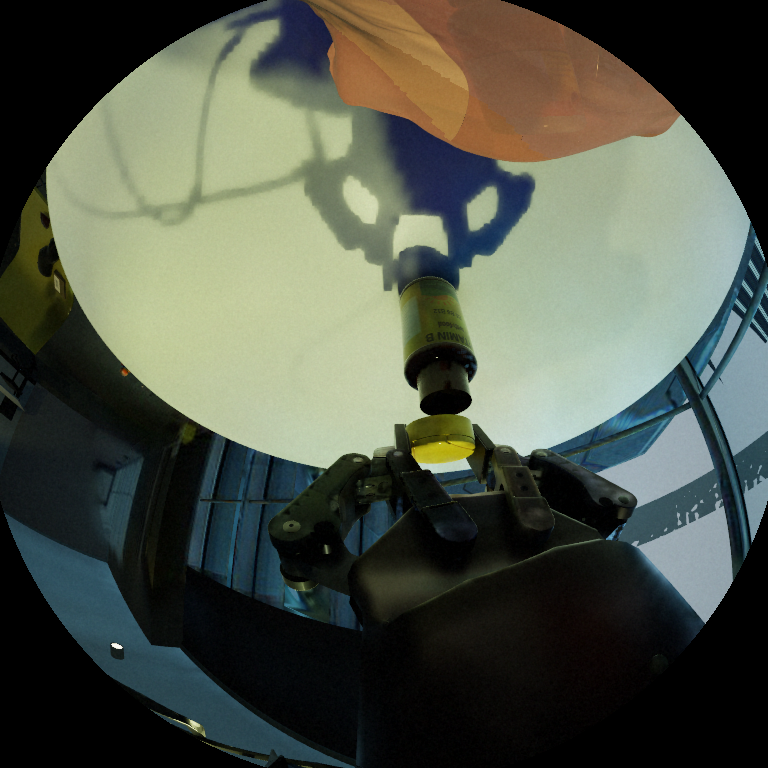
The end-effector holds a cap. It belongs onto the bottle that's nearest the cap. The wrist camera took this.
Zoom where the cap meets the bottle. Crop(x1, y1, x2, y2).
crop(400, 360, 530, 490)
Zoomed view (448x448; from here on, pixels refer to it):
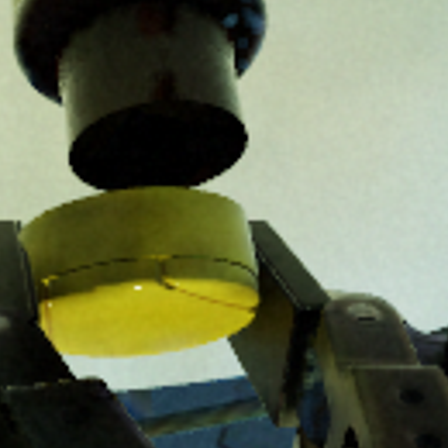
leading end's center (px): (133, 234)
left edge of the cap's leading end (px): (19, 247)
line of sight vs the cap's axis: 69°
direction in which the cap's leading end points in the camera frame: [-0.01, -0.86, 0.51]
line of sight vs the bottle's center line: 59°
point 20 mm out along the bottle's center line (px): (172, 254)
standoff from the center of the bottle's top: 14.7 mm
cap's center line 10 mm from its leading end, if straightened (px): (138, 288)
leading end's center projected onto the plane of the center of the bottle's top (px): (124, 161)
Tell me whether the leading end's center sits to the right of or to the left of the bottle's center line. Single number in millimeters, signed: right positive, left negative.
-6.1
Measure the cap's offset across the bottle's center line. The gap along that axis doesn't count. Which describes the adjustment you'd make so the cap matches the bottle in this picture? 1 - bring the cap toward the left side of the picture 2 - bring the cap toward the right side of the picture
2
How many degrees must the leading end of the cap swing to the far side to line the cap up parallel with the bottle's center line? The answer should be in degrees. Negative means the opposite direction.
+5
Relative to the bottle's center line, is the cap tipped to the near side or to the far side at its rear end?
far side
